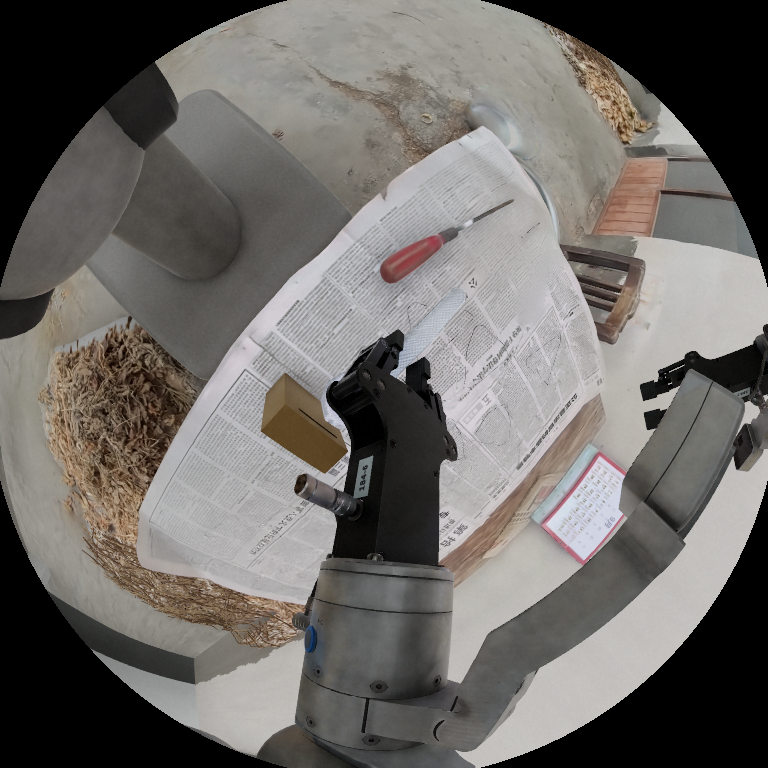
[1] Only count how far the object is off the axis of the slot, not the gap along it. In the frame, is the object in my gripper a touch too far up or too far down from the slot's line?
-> down
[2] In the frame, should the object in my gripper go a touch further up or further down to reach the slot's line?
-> up
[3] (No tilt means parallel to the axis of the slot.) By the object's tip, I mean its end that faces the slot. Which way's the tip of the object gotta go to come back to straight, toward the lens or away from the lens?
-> Toward
